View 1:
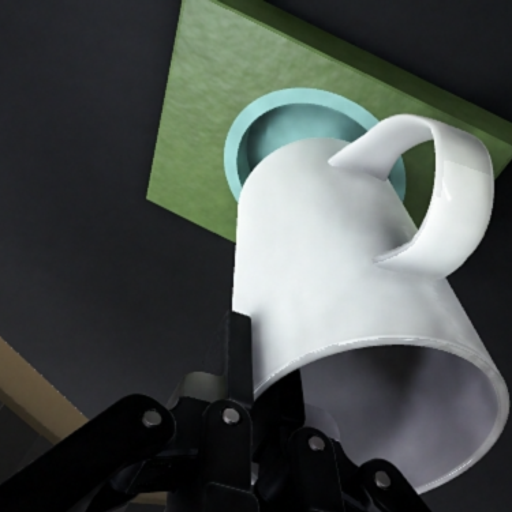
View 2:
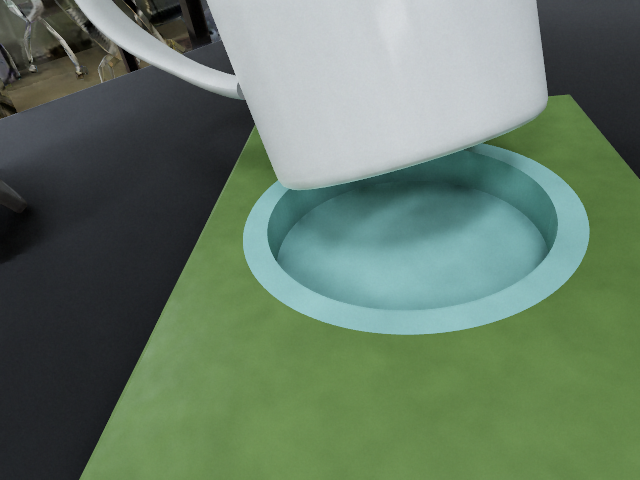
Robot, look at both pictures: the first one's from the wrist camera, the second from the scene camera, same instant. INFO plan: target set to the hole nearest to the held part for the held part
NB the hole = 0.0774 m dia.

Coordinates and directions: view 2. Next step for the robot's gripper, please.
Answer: Swing the held part's back end 13° right and 21° toward the camera, pivoting on its leading end. Move the held part 6.7 mm toward the camera. Then slide it straight in.
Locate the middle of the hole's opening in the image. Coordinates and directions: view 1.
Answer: (310, 179)
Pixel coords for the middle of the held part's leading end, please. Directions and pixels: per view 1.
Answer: (313, 206)
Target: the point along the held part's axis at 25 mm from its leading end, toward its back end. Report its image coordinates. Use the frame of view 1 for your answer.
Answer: (320, 237)
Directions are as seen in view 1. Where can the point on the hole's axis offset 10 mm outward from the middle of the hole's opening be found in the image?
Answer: (304, 190)
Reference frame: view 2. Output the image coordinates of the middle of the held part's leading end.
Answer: (406, 148)
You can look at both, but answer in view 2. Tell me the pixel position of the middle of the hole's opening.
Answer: (403, 210)
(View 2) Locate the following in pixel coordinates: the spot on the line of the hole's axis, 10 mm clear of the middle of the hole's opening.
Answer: (402, 179)
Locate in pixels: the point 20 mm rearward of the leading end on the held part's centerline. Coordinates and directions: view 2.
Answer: (386, 74)
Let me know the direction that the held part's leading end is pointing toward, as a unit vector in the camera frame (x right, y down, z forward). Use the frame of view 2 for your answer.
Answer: [0.31, 0.92, 0.24]
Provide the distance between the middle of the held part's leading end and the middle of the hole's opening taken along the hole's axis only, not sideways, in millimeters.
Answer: 15.5
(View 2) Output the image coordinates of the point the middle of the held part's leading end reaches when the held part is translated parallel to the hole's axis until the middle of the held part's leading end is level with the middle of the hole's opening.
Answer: (407, 197)
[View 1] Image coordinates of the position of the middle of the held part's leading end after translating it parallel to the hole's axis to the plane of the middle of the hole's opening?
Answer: (322, 187)
